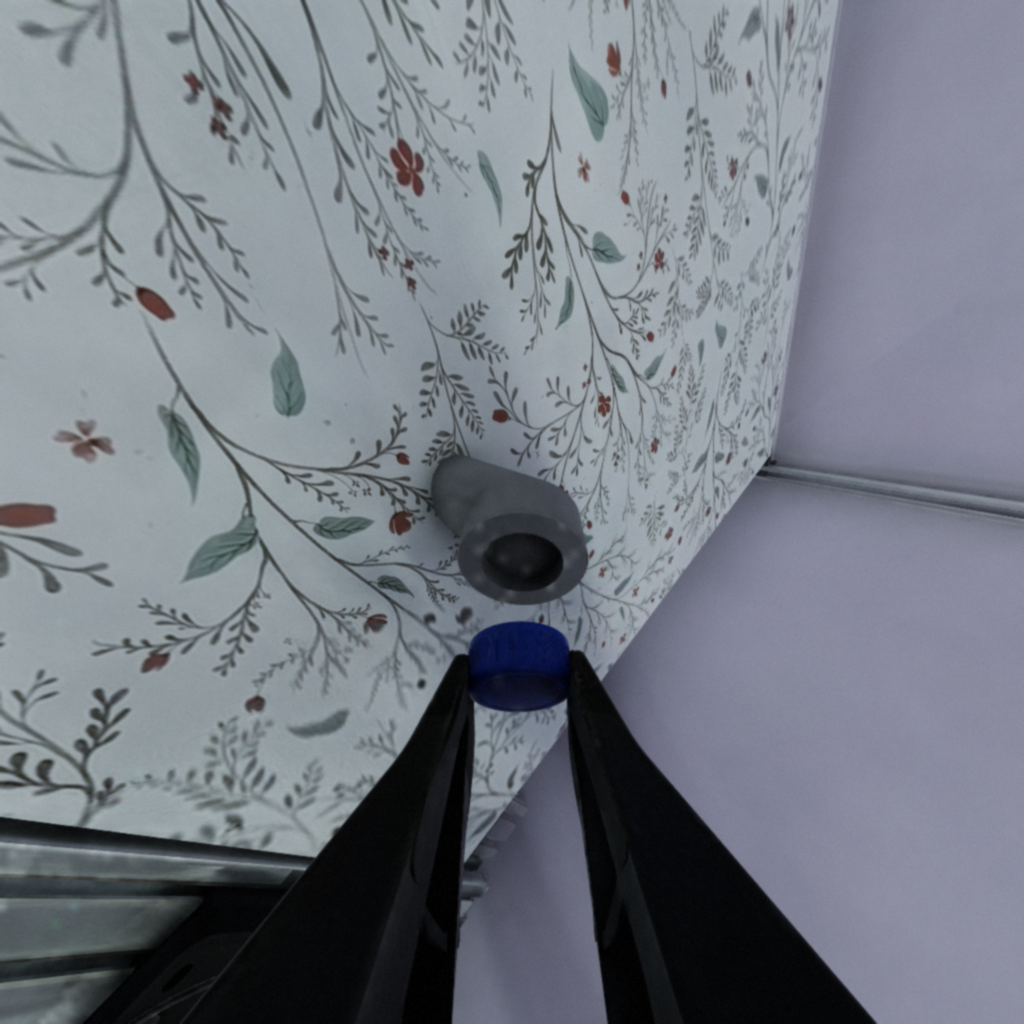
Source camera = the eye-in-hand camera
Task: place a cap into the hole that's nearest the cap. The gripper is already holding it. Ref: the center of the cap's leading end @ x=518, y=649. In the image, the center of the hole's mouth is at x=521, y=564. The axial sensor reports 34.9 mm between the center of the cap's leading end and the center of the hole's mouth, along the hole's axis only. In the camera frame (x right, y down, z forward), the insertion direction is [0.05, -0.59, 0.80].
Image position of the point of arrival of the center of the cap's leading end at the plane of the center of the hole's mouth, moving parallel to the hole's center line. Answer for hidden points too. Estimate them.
x=522, y=565

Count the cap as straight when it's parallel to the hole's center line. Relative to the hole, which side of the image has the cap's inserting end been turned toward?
Left

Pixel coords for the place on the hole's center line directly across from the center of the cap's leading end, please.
x=518, y=648

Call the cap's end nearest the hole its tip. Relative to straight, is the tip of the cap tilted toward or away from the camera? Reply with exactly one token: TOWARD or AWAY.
TOWARD

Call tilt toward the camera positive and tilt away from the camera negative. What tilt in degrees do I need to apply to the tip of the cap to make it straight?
-2°

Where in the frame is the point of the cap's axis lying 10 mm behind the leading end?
x=519, y=683

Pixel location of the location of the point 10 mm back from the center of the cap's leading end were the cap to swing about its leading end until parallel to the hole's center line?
x=517, y=683

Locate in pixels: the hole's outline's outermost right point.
x=563, y=566

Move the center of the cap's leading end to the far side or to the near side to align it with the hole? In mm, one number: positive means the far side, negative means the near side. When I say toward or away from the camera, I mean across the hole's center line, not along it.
-1

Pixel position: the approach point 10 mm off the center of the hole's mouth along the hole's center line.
x=521, y=584
